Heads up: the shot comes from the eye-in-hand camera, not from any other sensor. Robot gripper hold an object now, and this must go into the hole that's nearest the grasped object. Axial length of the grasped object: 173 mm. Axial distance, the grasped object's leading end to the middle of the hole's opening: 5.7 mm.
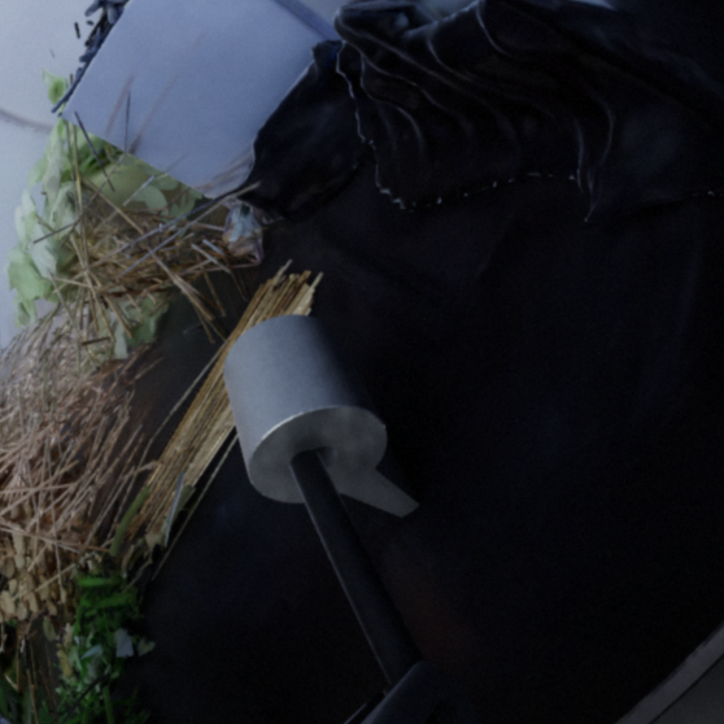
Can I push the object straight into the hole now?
No. Swing the object's back end 3.7° to the left and 2.6° further from the camera, pivoting on its leading end. Move the object 6 mm to the right and 9 mm further from the camera. Then push it straight in.
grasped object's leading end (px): [304, 462]
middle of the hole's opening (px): [319, 459]
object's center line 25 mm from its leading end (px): [328, 512]
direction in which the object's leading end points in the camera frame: [-0.36, -0.52, 0.77]
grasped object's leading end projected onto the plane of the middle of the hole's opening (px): [300, 450]
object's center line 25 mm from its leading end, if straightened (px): [324, 515]
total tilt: 4.5°
